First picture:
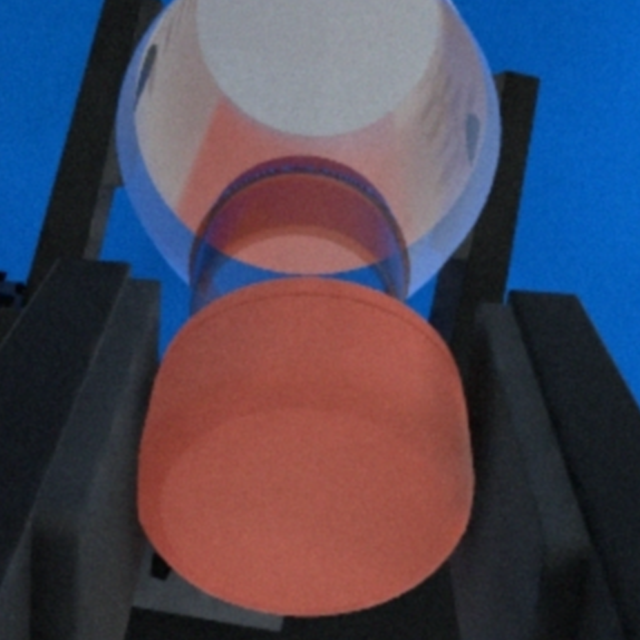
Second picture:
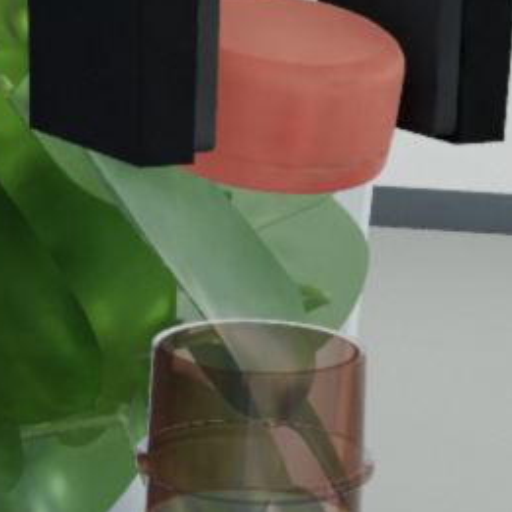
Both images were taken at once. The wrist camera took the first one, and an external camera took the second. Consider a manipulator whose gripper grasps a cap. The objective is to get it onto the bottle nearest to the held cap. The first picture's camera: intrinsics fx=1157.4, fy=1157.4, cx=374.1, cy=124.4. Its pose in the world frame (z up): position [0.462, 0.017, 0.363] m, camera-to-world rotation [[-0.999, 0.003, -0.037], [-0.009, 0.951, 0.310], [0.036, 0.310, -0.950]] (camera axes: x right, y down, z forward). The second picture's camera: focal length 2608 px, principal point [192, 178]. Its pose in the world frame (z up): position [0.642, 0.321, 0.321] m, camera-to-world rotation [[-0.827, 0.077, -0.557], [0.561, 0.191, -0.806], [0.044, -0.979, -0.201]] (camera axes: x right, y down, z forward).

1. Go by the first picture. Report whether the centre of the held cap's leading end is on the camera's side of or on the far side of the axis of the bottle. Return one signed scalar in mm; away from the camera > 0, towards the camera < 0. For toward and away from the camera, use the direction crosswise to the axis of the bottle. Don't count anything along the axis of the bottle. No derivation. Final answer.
-4.4
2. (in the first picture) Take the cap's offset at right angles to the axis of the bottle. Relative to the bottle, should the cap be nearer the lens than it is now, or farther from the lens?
Farther
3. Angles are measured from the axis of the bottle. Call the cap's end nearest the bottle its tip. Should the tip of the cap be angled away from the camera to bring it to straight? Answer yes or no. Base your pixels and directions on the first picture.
yes
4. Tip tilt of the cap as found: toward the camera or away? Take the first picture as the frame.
As found, the tip is tilted 11.3° toward the camera.
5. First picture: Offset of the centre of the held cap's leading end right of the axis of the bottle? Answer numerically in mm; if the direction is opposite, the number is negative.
1.8
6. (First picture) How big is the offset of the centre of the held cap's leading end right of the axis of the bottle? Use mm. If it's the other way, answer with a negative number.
1.8
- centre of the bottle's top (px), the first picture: [296, 323]
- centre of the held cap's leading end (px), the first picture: [309, 394]
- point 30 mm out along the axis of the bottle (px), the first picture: [287, 476]
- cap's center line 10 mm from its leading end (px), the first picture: [305, 471]
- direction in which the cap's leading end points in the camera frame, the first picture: [-0.01, -0.49, 0.87]
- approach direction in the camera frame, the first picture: [-0.04, -0.31, 0.95]
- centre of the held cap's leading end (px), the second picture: [262, 146]
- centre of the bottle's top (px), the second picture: [260, 345]
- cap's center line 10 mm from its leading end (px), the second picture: [274, 67]
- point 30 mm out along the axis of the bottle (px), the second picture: [272, 94]
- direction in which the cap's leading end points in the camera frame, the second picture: [-0.13, 0.92, 0.37]
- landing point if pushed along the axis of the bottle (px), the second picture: [252, 334]
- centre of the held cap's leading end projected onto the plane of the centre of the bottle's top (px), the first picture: [313, 289]
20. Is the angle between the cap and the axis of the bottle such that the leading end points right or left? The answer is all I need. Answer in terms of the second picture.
left
